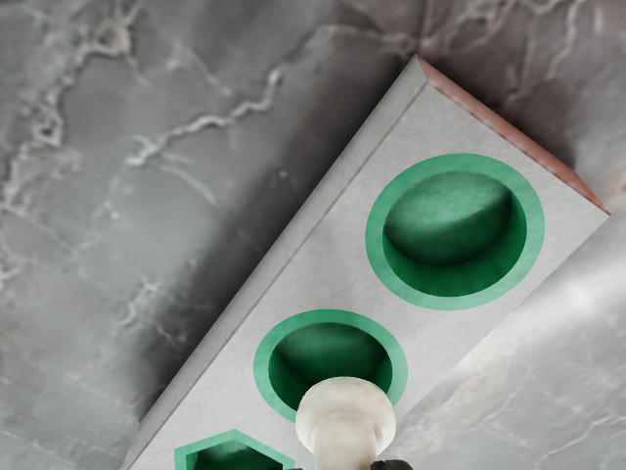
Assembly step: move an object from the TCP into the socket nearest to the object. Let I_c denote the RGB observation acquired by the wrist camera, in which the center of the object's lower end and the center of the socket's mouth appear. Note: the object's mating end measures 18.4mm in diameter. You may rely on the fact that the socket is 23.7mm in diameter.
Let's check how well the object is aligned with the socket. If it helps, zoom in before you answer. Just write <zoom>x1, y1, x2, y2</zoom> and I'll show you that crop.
<zoom>190, 170, 490, 470</zoom>
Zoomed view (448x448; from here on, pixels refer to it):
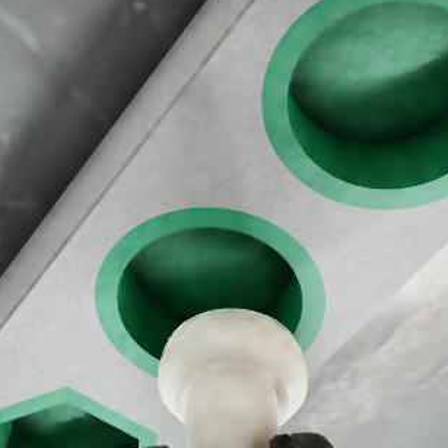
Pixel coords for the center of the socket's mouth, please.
[209, 303]
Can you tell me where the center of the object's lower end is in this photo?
[232, 355]
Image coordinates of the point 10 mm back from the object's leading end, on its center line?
[232, 420]
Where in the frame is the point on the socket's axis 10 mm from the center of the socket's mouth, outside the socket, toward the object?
[206, 359]
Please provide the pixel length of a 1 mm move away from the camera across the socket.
6.2
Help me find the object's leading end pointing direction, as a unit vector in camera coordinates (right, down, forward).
[0.04, -0.52, 0.85]
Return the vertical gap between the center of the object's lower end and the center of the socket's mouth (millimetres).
3.1 mm
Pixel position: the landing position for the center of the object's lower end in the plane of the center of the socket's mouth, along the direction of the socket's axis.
[232, 338]
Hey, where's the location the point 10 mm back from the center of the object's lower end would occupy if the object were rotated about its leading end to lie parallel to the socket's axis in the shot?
[231, 416]
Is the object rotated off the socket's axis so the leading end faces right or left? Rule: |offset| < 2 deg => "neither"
neither
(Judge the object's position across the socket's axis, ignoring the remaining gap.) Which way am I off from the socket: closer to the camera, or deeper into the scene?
Deeper into the scene.
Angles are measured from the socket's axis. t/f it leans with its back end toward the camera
false
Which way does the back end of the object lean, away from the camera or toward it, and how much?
Away from the camera, 4.0 degrees.
